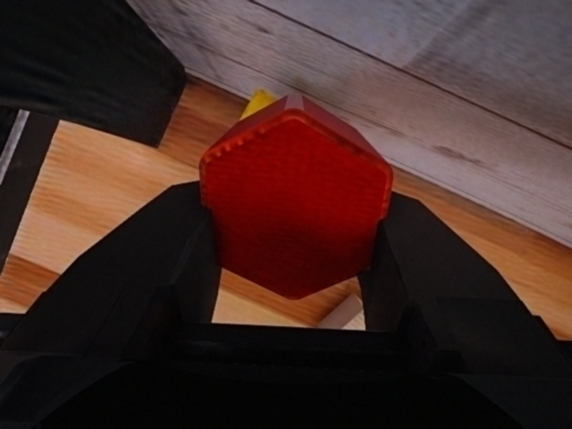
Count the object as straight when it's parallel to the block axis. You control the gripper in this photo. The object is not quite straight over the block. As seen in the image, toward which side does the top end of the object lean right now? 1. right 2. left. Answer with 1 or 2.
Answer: 2

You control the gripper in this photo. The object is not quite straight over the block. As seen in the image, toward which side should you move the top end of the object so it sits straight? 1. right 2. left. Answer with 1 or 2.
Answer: 1

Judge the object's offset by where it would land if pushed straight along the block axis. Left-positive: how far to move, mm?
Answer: 7 mm

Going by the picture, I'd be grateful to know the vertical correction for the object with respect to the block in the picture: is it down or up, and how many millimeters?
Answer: Up, 6 mm

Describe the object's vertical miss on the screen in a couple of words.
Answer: Too far down

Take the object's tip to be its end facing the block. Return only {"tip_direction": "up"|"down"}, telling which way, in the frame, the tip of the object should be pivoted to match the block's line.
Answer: {"tip_direction": "down"}

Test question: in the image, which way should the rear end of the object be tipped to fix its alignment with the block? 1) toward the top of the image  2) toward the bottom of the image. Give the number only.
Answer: 1

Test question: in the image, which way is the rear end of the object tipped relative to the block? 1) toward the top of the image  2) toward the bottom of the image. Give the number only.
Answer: 2
